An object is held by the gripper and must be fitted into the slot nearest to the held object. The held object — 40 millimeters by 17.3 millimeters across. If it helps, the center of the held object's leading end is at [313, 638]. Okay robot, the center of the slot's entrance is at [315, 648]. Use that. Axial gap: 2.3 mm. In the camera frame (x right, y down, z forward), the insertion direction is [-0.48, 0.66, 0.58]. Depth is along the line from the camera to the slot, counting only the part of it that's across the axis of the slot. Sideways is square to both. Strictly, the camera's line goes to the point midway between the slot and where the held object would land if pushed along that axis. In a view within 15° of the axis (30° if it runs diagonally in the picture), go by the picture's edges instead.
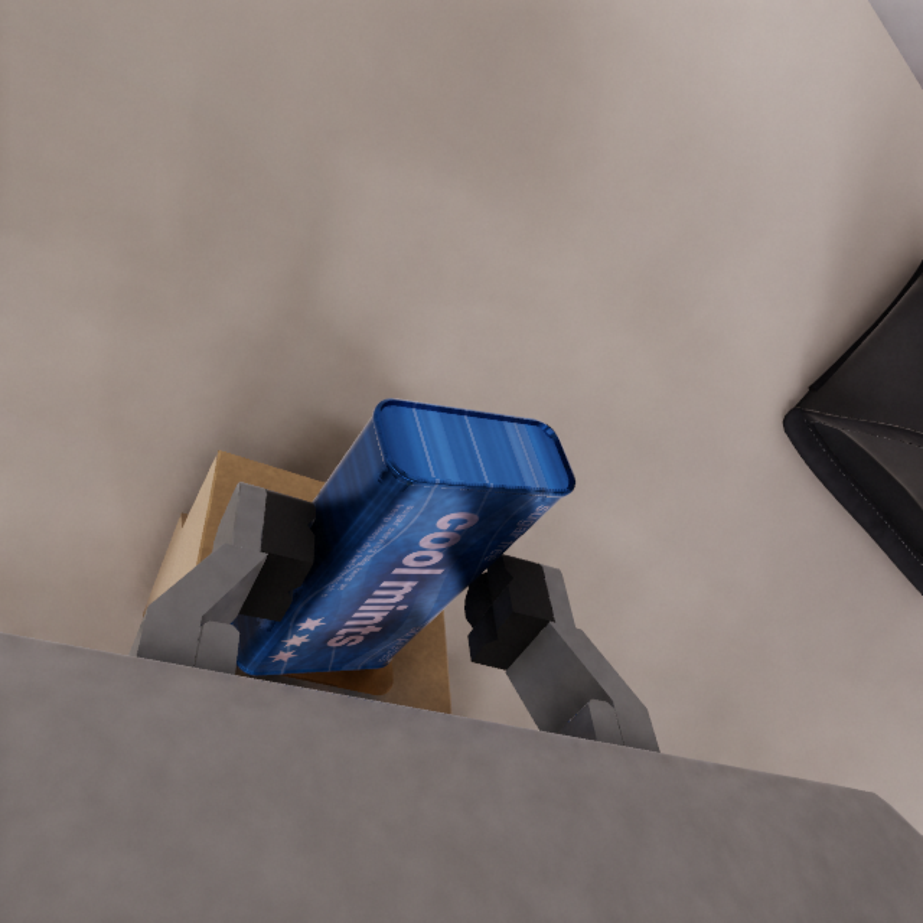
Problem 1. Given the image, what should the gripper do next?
Swing the object's tail end 3° left and 6° away from the camera, pivoting on its leading end. Turn it 16° clockwise, as seen from its tail end. Shift the object 1.7 mm right. Then slide it straight in.
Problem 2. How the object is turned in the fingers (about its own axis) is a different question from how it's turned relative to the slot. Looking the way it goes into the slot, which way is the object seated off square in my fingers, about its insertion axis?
Counterclockwise
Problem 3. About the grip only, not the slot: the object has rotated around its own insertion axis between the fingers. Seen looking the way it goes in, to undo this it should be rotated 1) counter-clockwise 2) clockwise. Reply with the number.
2
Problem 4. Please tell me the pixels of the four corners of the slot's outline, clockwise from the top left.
[236, 597], [392, 635], [393, 699], [226, 664]
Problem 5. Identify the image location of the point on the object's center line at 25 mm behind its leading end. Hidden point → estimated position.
[356, 589]
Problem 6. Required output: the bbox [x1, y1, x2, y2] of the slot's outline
[226, 597, 393, 699]
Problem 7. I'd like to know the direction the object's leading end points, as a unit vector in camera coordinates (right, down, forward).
[-0.50, 0.57, 0.65]
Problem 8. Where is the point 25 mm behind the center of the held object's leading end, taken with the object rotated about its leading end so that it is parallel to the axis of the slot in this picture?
[356, 578]
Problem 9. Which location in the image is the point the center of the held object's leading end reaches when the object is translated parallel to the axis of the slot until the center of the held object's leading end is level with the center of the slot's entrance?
[309, 643]
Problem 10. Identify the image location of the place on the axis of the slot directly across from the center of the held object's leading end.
[319, 643]
